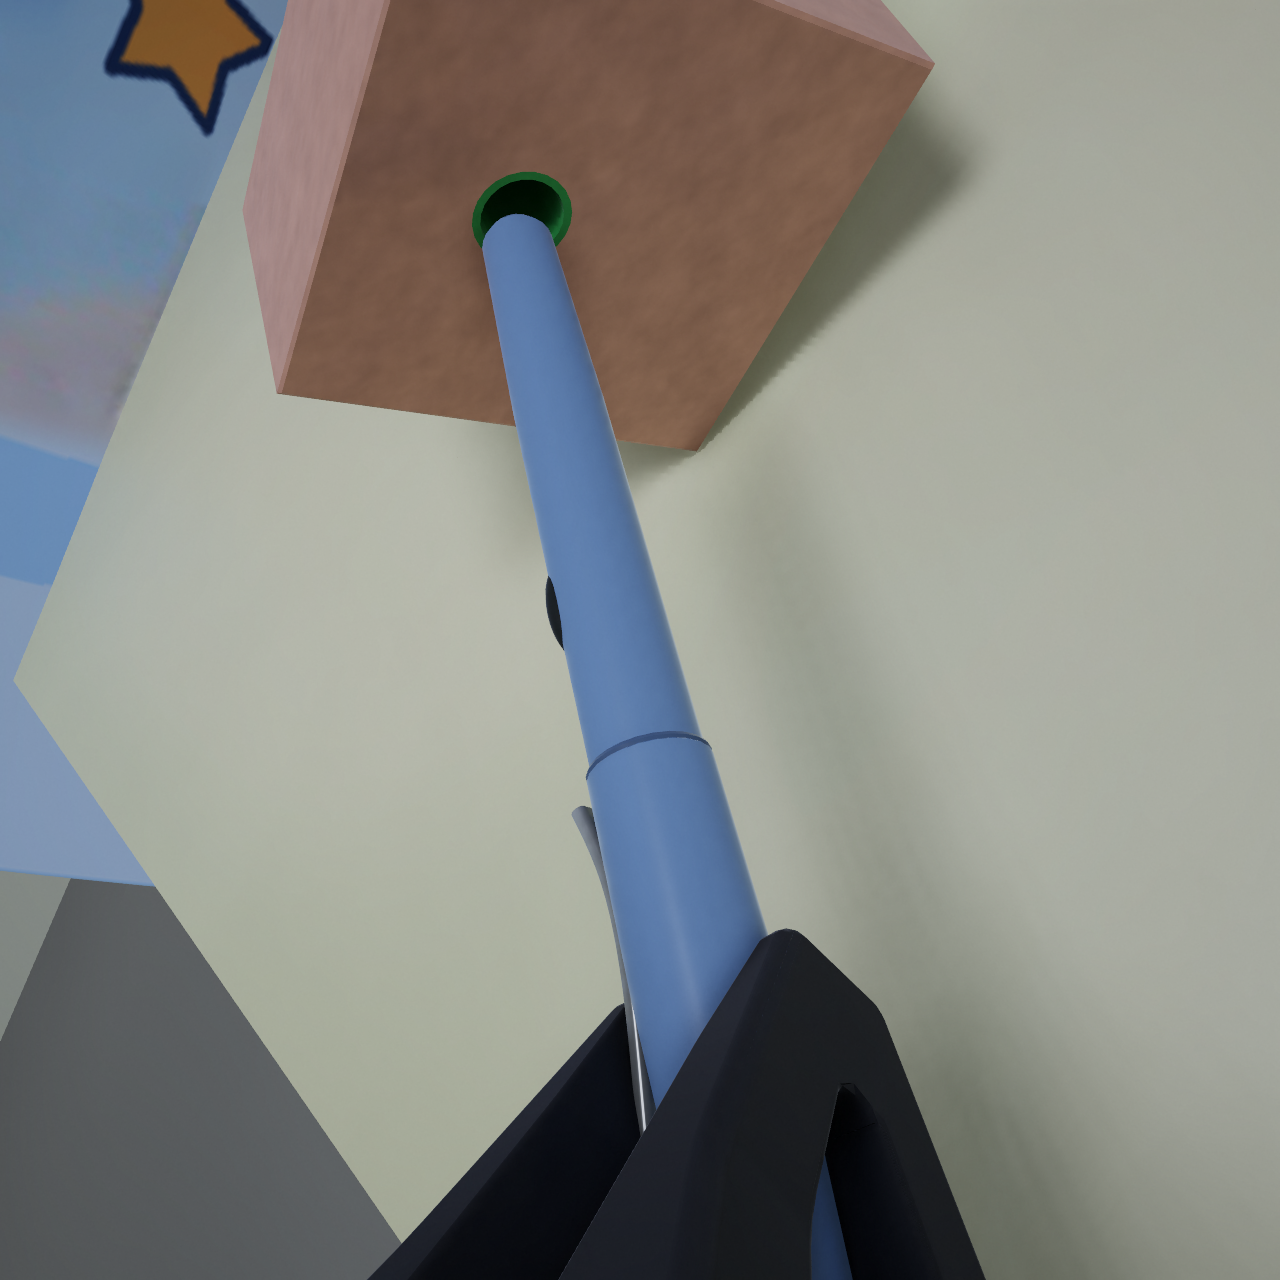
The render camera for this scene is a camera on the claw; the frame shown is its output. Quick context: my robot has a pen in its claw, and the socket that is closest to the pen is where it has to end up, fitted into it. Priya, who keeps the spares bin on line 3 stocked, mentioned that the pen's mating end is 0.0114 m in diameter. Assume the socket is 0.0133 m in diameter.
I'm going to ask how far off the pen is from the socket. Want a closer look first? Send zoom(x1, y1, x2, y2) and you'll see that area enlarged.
zoom(250, 30, 680, 460)
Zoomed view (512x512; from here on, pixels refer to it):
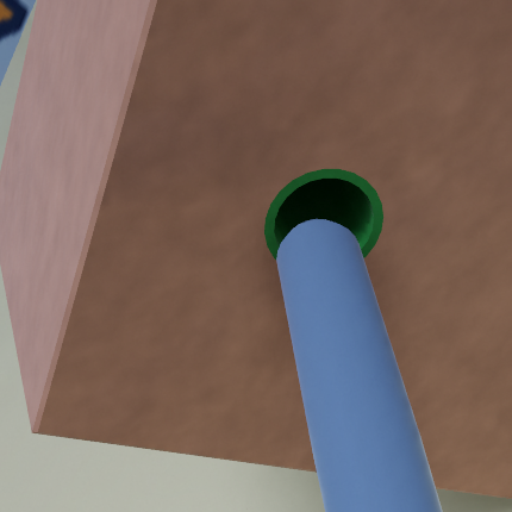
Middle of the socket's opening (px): (324, 224)
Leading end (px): (316, 246)
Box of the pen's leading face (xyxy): [276, 212, 355, 278]
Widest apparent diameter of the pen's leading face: 79 px
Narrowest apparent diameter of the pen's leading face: 65 px
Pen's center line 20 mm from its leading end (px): (345, 361)
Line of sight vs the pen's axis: 38°
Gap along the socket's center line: 16.0 mm
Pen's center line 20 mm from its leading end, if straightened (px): (358, 352)
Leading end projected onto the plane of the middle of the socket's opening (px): (285, 170)

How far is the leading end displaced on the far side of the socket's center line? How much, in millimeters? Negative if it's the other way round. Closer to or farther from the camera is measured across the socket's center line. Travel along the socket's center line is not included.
-9.4

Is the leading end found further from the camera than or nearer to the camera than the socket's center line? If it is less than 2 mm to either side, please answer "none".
Nearer

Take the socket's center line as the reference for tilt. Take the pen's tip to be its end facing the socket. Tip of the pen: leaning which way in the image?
Right

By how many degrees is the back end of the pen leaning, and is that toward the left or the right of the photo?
5°, toward the left.

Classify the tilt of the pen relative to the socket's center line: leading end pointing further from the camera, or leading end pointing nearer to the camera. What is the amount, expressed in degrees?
1° nearer
